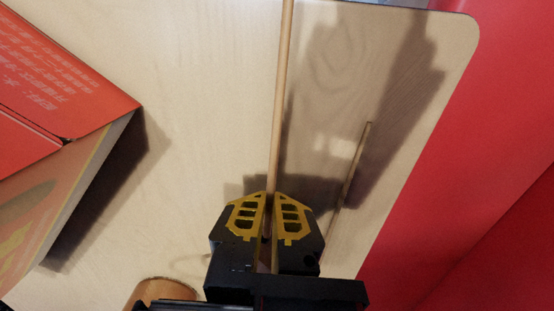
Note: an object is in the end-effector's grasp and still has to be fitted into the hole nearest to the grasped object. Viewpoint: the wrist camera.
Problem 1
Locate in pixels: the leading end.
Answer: (266, 235)
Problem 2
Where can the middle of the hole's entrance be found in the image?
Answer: (263, 238)
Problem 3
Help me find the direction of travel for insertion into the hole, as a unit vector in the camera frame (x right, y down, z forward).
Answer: [-0.10, 0.85, 0.52]
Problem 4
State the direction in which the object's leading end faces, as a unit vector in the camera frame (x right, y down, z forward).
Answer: [-0.09, 0.85, 0.52]
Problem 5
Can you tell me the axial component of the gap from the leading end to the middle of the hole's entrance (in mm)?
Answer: 10.1 mm
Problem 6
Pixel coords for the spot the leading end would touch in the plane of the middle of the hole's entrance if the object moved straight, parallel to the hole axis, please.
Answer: (265, 242)
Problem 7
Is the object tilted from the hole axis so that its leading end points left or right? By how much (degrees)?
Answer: Right, 1°
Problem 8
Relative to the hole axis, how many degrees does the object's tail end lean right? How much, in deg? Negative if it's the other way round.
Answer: -1
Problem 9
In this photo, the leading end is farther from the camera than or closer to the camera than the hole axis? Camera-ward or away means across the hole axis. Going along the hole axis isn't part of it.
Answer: Closer
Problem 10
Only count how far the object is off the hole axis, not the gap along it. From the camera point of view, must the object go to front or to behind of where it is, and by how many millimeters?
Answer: To behind, 3.0 mm
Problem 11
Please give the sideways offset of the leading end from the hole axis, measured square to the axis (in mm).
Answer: 3.7 mm
